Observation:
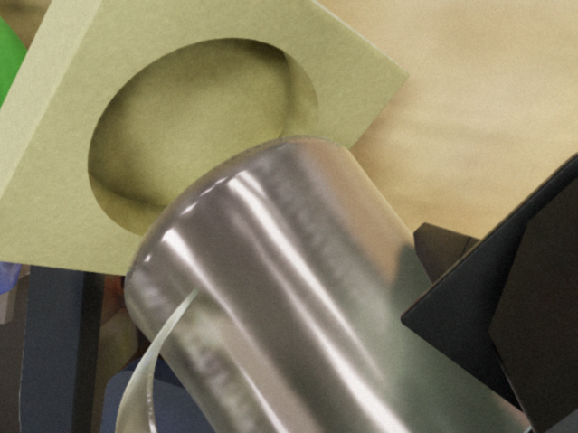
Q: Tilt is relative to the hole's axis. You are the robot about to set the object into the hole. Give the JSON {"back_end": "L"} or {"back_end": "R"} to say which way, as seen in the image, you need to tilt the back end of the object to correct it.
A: {"back_end": "L"}
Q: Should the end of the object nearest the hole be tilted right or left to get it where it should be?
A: right
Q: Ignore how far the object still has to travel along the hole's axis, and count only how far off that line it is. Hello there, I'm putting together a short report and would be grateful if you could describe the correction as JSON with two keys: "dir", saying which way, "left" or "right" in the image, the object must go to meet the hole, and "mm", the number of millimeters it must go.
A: {"dir": "right", "mm": 5.7}
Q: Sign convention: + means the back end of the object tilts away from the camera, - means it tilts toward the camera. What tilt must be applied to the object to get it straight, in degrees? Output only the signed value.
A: -13.5
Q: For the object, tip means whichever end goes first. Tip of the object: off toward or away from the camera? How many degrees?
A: Toward, 13.5°
